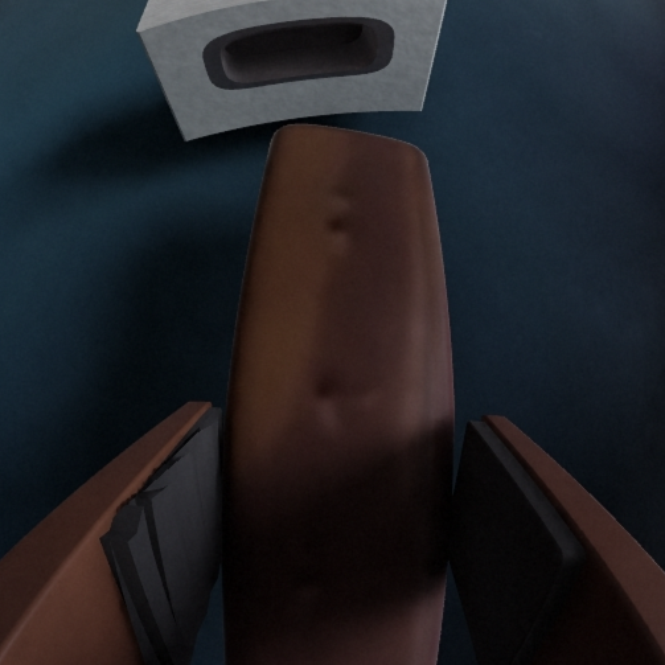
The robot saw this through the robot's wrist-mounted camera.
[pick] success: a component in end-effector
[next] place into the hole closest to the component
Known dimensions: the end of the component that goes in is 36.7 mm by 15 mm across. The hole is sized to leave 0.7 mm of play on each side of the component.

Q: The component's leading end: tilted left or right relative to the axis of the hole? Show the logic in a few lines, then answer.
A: Leading end at (349, 144)
50 mm back along its center line: (344, 334)
If it were straight, that would be at (399, 330)
The difference has a component of 54.2 px left
At about 5.44 px/mm, that's 54.2 / 5.44 = 10.0 mm
Its back end leans asin(10.0 / 50) = 12° that way, so its leading end points right
Answer: Right

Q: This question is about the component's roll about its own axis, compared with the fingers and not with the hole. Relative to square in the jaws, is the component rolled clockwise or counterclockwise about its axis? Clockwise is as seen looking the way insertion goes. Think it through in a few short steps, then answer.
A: Across its leading end, its midline runs from (279, 134) to (415, 158)
Square in the fingers, that would run from (279, 144) to (418, 149)
So it's rolled about 12° clockwise
Answer: Clockwise

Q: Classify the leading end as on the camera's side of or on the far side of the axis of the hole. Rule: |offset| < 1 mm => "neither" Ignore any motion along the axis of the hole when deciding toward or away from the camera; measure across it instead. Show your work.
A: Leading end at (349, 144), hole at (300, 51)
Gap along the axis ≈ 26.2 mm
Pushed straight in, it lands at (330, 87)
Its miss has a component of 42.6 px away from the camera
Scale that way ≈ 2.88 px/mm
Offset = 42.6 / 2.88 = 14.8 mm
Answer: Far side

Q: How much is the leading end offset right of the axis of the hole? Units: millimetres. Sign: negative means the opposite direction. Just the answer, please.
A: 4.3

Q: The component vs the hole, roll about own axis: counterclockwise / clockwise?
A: Clockwise

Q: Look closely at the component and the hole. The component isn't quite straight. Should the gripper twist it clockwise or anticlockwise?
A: anticlockwise

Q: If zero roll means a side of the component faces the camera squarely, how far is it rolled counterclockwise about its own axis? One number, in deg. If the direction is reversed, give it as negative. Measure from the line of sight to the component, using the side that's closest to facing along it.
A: -13

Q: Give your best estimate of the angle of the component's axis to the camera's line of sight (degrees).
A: 43°
